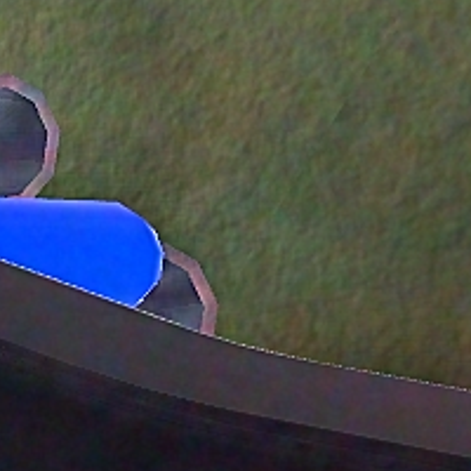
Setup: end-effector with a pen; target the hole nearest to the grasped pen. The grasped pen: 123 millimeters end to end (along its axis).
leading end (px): (132, 258)
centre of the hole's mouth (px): (147, 313)
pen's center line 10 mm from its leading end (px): (33, 260)
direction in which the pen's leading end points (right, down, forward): [0.67, 0.04, 0.74]
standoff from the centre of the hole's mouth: 9.0 mm
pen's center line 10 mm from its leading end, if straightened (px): (66, 263)
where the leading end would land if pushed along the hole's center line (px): (181, 255)
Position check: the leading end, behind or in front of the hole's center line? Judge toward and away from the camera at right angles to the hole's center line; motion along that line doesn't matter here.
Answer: in front
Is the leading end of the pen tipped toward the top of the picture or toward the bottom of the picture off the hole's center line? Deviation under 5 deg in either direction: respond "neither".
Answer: neither
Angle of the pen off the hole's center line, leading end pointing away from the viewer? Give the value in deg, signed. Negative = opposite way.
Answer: -15
